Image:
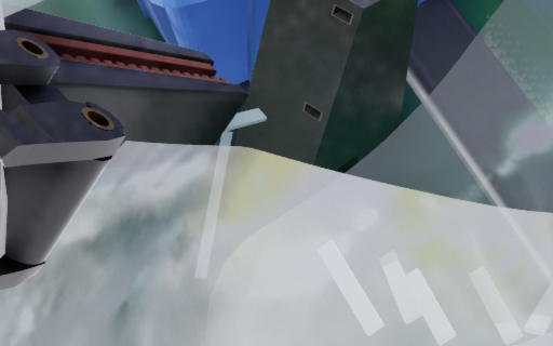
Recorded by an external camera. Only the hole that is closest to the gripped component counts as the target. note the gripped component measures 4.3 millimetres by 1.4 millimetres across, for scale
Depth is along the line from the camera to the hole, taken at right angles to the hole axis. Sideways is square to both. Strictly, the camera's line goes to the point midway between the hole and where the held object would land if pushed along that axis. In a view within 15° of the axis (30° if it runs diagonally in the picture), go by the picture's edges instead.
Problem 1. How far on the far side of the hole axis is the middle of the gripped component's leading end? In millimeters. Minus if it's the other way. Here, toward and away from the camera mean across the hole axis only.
0

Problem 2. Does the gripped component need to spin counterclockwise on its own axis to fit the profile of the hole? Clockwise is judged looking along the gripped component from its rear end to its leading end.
Yes

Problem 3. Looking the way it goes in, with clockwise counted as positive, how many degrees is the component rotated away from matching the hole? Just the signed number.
+14.6

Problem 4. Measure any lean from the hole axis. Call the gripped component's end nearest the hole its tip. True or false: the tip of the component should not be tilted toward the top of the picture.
False

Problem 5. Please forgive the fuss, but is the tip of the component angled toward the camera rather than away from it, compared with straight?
No

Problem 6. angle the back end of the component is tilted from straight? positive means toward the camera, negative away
+5.6°

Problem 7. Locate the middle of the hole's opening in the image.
[312, 111]

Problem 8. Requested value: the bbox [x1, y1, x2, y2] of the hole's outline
[304, 103, 321, 120]

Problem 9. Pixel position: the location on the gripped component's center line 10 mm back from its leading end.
[240, 119]

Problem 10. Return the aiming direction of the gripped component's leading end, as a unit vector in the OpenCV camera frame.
[0.61, -0.21, 0.77]

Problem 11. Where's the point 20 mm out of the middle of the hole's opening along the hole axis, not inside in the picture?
[276, 134]

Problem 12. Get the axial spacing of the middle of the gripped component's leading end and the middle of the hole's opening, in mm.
21 mm

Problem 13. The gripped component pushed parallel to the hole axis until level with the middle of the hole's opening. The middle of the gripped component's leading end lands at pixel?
[300, 91]

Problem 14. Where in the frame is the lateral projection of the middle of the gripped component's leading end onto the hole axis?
[274, 135]
